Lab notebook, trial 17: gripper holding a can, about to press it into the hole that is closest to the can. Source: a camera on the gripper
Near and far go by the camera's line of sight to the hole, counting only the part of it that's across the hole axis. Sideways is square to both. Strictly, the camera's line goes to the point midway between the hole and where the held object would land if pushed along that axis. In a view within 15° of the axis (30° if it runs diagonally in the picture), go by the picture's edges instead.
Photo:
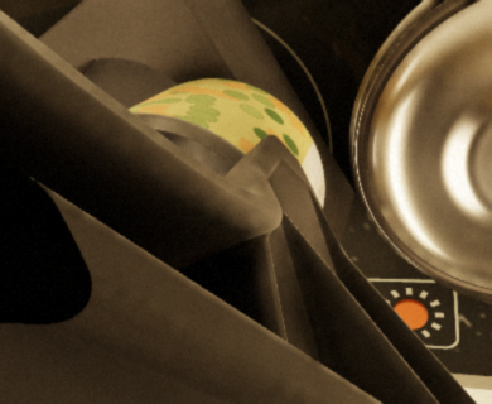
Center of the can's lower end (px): (216, 185)
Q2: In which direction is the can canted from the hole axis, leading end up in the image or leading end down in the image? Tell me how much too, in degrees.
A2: Down, 2°
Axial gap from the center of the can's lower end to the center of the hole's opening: 3.6 mm
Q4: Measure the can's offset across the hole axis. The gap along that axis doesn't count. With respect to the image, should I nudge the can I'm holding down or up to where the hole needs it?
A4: up
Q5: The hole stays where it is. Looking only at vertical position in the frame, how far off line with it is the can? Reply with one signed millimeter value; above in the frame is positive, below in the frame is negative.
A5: -25.4 mm
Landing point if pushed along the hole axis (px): (220, 180)
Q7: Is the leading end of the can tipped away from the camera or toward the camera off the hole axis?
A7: Away
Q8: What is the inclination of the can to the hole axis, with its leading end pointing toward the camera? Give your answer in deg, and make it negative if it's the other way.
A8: -5
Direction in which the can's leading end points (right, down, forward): [0.34, -0.33, 0.88]
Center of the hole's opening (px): (122, 162)
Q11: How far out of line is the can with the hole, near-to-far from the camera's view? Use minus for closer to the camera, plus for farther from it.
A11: -21.1 mm
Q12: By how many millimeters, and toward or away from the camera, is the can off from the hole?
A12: 21.1 mm toward the camera.
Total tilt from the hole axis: 6°
